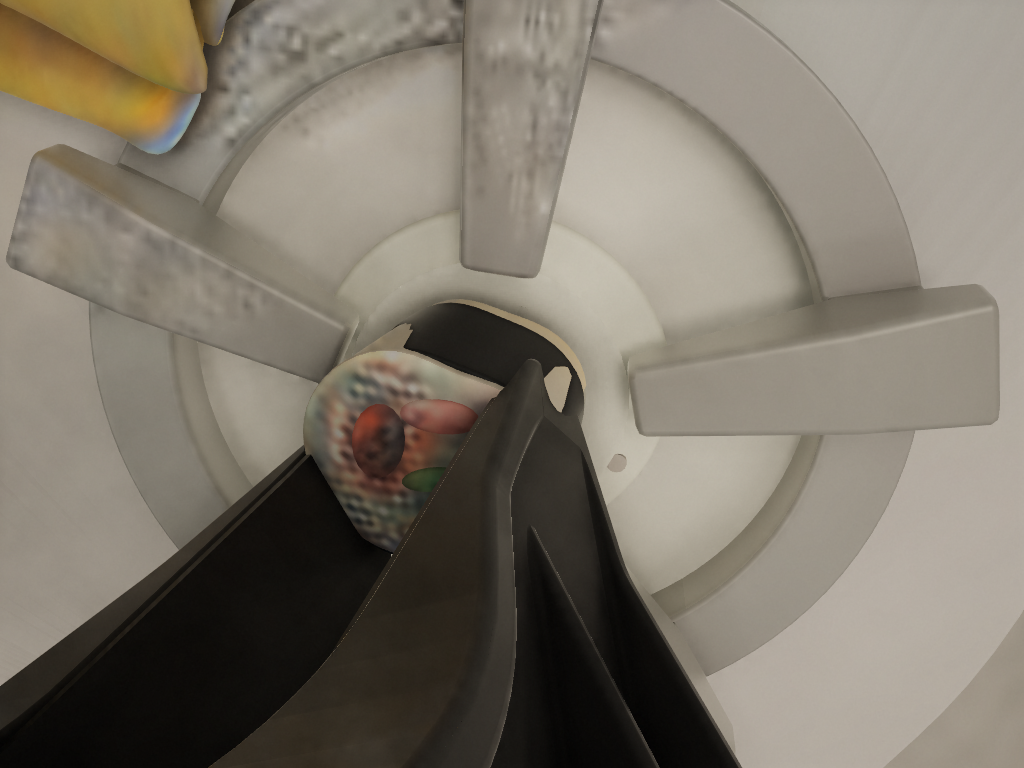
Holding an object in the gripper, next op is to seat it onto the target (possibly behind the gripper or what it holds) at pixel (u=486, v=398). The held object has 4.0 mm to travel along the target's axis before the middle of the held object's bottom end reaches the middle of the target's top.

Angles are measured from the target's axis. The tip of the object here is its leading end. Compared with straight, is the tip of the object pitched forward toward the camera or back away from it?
The tip is pitched forward toward the camera.

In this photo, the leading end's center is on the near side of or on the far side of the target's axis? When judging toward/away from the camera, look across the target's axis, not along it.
Near side

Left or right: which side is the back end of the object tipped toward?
Left

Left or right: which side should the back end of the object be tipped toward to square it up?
Right
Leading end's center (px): [483, 396]
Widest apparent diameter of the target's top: 282 px
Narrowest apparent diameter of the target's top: 254 px
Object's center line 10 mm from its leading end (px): [467, 432]
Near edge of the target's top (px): [529, 268]
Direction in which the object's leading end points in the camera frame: [0.20, -0.49, 0.85]
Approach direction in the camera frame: [0.11, -0.40, 0.91]
